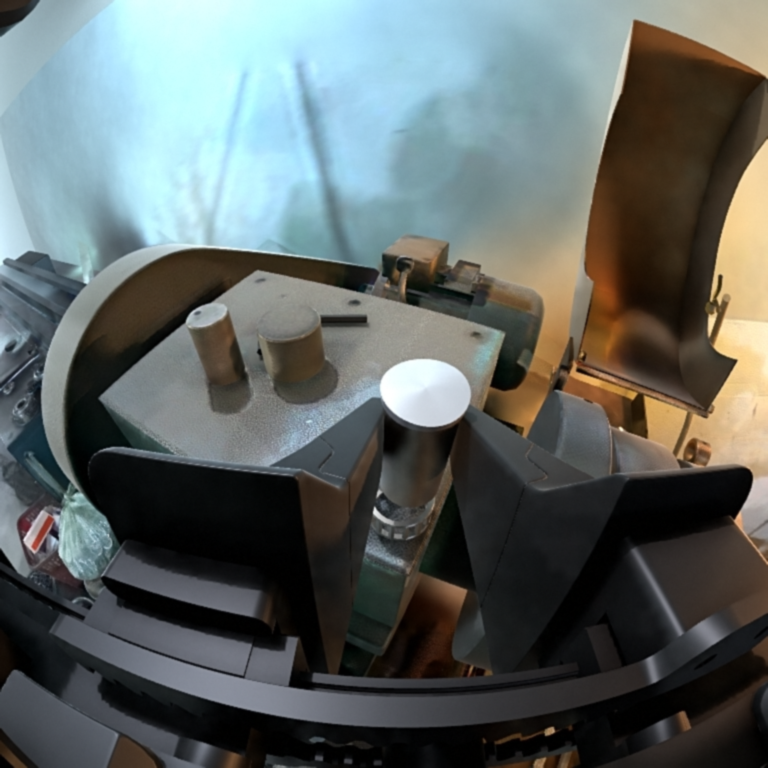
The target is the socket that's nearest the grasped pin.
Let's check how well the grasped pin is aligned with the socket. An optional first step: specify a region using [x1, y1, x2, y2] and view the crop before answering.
[260, 340, 500, 580]
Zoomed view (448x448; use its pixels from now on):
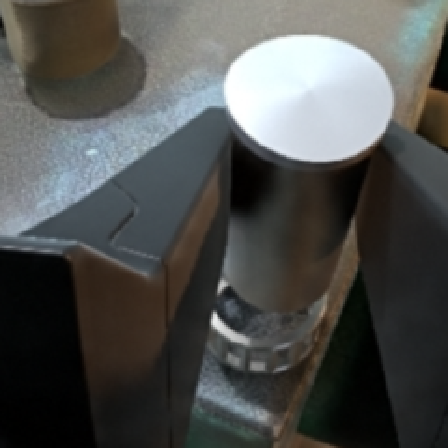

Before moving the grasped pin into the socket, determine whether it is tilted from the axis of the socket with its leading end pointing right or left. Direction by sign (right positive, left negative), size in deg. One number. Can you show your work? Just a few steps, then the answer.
Leading end at (279, 264)
30 mm back along its center line: (297, 164)
If it were straight, that would be at (293, 158)
The difference has a component of 4.8 px right
At about 6.94 px/mm, that's 4.8 / 6.94 = 0.7 mm
Its back end leans asin(0.7 / 30) = 1° that way, so its leading end points left
=> -1

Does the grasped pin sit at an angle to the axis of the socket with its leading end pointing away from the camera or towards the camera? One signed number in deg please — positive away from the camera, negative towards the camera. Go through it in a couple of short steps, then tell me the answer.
Leading end at (279, 264)
30 mm back along its center line: (297, 164)
If it were straight, that would be at (293, 158)
The difference has a component of 6.0 px towards the camera
At about 5.37 px/mm, that's 6.0 / 5.37 = 1.1 mm
Its back end leans asin(1.1 / 30) = 2° that way, so its leading end points away from the camera
=> 2

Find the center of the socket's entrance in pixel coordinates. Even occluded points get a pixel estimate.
(262, 291)

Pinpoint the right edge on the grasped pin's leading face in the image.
(334, 270)

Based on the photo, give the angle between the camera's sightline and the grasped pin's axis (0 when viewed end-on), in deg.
29

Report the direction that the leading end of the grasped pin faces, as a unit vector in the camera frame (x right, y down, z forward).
[-0.03, 0.68, 0.73]

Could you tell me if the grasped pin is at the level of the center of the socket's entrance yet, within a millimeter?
no

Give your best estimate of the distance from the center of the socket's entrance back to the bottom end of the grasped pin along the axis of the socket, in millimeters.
10.9

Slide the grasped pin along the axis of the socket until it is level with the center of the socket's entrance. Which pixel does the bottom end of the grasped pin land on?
(275, 292)

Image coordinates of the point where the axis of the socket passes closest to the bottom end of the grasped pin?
(265, 262)

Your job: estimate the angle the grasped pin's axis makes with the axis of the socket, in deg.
3

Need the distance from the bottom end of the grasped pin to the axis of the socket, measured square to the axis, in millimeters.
2.5
